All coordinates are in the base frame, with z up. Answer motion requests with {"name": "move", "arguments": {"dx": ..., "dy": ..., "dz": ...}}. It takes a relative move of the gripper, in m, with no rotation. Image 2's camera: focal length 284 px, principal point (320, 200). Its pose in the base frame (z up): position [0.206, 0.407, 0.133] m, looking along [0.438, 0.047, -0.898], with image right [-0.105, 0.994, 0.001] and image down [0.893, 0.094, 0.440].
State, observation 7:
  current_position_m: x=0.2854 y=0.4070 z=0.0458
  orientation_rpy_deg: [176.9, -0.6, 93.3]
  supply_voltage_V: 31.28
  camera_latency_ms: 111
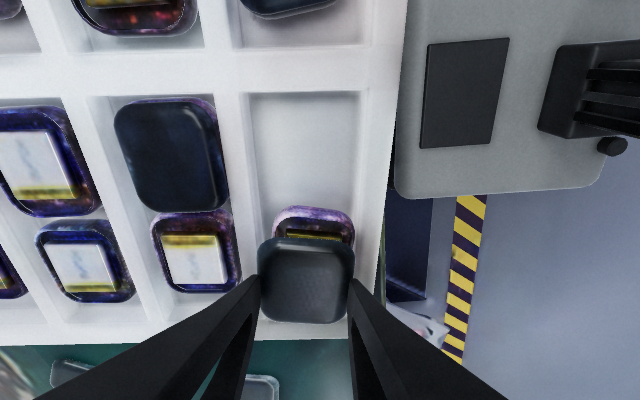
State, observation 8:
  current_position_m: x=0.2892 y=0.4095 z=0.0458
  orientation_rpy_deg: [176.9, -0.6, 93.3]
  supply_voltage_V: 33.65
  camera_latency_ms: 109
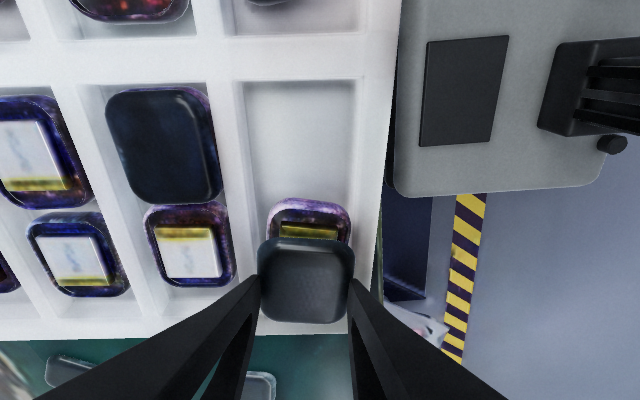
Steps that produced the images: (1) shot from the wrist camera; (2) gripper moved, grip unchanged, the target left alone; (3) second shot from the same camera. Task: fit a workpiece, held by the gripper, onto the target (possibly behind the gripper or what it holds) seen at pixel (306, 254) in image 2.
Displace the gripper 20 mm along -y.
{"name": "move", "arguments": {"dx": 0.0000, "dy": -0.0200, "dz": 0.0000}}

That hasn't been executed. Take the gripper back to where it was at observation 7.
{"name": "move", "arguments": {"dx": -0.0038, "dy": -0.0025, "dz": 0.0000}}

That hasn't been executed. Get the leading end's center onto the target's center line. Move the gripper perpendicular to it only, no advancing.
{"name": "move", "arguments": {"dx": -0.0001, "dy": -0.0001, "dz": 0.0000}}
